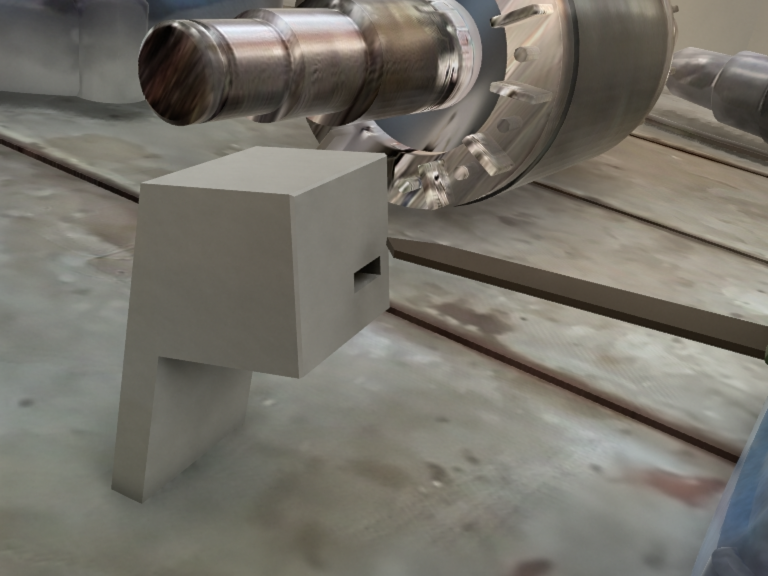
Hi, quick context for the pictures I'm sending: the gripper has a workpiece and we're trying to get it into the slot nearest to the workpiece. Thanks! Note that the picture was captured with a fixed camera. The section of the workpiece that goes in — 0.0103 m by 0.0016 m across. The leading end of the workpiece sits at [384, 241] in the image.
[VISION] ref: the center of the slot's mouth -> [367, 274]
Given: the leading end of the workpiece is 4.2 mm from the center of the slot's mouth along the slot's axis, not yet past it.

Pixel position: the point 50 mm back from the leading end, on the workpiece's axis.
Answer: [645, 310]
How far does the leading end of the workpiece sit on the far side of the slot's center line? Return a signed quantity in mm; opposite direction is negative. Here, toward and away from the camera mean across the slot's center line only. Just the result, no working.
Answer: -3.0
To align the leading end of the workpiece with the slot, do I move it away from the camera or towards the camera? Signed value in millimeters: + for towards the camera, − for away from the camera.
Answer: -3.0
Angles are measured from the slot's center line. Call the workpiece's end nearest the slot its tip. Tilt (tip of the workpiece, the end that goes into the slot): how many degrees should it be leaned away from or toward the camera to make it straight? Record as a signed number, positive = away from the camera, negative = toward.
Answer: 4°
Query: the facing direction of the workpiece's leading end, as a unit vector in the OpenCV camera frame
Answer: [-0.91, -0.26, 0.31]
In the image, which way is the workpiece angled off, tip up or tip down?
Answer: Tip up
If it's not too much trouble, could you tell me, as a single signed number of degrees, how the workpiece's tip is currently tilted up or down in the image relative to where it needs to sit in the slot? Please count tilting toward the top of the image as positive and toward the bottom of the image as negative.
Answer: +9°
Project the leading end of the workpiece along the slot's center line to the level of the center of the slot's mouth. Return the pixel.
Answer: [364, 240]
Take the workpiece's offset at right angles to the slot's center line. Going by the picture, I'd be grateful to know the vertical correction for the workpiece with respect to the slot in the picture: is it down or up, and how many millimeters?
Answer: Down, 6.6 mm
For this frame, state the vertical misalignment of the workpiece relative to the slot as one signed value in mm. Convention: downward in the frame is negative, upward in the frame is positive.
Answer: +6.6 mm
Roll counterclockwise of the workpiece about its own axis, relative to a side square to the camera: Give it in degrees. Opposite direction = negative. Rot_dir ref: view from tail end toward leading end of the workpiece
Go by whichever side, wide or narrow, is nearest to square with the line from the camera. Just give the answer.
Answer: 19
